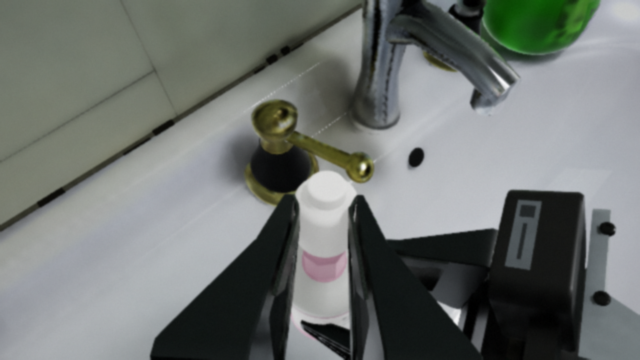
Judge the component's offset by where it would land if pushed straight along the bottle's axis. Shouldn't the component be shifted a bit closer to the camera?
Yes

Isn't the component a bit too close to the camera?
No

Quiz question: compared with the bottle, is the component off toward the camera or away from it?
Away from it

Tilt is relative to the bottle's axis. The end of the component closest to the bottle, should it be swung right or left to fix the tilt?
It should be swung right.

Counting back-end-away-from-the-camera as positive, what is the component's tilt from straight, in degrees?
11 degrees

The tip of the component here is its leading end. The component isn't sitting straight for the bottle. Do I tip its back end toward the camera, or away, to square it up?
Toward

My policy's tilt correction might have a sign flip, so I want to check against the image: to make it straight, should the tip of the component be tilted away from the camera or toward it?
The tip should be tilted away from the camera.

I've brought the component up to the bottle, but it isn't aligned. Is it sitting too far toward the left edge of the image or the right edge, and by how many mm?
The right edge, 1 mm
